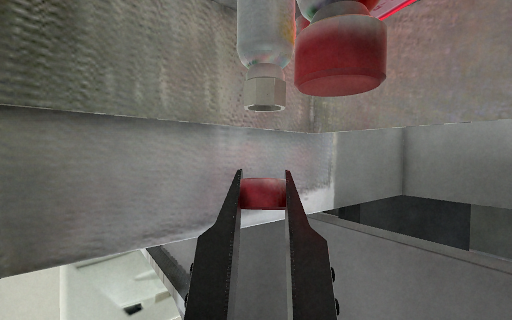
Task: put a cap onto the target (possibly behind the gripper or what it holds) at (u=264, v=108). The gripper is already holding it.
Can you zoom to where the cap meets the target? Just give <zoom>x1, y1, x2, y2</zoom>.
<zoom>200, 80, 380, 260</zoom>
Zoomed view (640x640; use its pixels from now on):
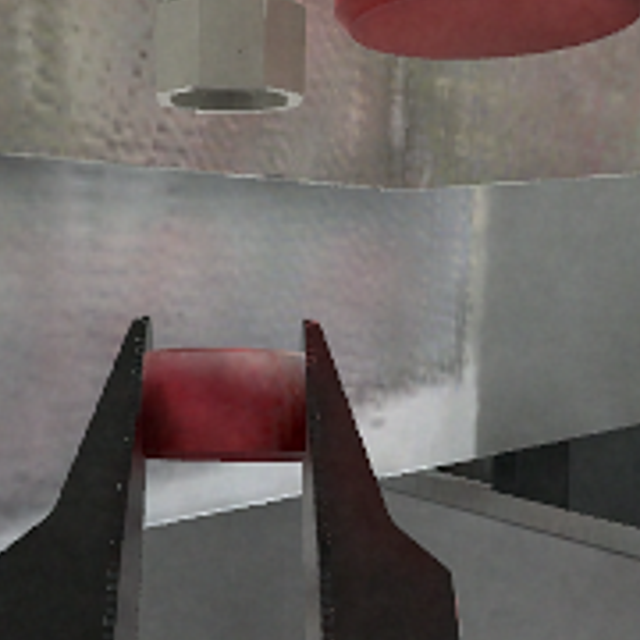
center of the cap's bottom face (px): (225, 356)
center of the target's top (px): (228, 100)
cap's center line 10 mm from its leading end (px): (224, 435)
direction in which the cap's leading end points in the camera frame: [0.01, -0.98, 0.18]
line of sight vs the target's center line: 79.3°
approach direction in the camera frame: [0.01, -1.00, -0.02]
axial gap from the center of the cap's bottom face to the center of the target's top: 30.8 mm
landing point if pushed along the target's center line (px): (228, 115)
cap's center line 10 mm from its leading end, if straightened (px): (224, 433)
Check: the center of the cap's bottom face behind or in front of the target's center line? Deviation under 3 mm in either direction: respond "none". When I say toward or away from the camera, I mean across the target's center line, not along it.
behind
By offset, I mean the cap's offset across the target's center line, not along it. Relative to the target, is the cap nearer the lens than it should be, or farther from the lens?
Farther
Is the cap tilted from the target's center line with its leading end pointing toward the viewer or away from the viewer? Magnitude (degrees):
11.6° away
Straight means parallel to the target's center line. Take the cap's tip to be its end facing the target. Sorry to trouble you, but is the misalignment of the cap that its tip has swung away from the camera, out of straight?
Yes
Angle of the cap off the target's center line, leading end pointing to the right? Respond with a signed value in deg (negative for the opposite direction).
-0.3
